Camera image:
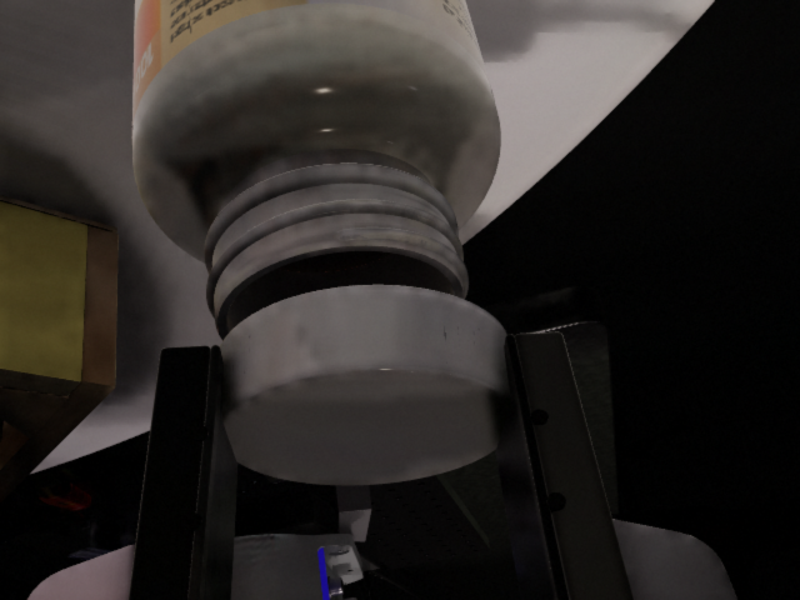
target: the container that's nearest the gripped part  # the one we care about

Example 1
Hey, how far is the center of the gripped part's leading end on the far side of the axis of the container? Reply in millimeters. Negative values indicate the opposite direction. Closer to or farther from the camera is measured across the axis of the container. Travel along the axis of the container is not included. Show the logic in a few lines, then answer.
Leading end at (364, 360), container at (343, 315)
Gap along the axis ≈ 6.1 mm
Pushed straight on, it lands at (359, 322)
Its miss has a component of 8.5 px farther from the camera
Scale that way ≈ 3.53 px/mm
Offset = 8.5 / 3.53 = 2.4 mm
=> 2.4
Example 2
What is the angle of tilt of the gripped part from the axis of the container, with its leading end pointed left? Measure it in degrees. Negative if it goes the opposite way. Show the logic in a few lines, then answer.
Leading end at (364, 360)
10 mm back along its center line: (368, 427)
If it were straight, that would be at (374, 427)
The difference has a component of 6.2 px left
At about 7.56 px/mm, that's 6.2 / 7.56 = 0.8 mm
Its rear end leans asin(0.8 / 10) = 5° that way, so its leading end points right
=> -5
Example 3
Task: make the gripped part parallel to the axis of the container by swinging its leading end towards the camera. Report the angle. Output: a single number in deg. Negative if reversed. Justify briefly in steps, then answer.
If it were straight, the gripped part would be seen about 63° from end-on
It's seen about 63° from end-on
Its rear end leans 63 - 63 = 0°
=> 0
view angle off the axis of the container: 60 degrees
